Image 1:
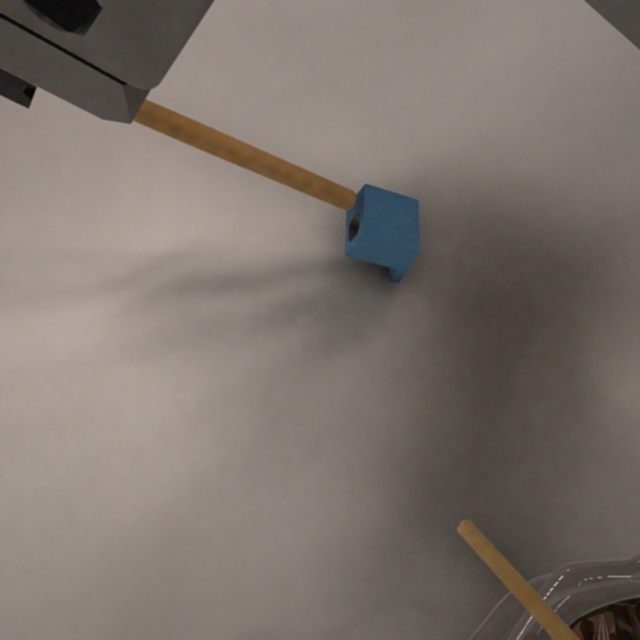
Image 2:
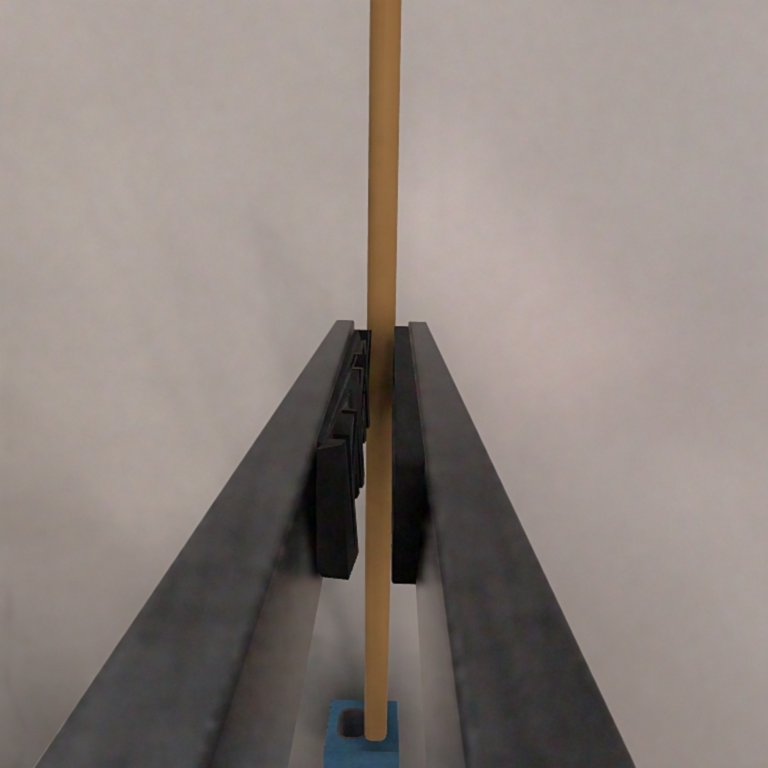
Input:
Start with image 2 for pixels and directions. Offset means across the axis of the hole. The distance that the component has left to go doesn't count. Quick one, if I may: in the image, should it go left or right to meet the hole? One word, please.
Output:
left

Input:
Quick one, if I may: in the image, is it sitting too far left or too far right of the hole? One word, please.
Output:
right

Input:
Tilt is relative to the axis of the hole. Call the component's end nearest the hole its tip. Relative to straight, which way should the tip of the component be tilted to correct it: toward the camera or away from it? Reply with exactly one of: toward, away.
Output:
toward

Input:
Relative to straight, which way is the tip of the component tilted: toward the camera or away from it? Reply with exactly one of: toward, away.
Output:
away

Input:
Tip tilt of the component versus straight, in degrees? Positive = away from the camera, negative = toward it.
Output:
+9°

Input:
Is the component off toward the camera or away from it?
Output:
toward

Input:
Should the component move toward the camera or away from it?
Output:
away

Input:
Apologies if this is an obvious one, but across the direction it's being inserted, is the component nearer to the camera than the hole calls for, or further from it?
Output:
nearer
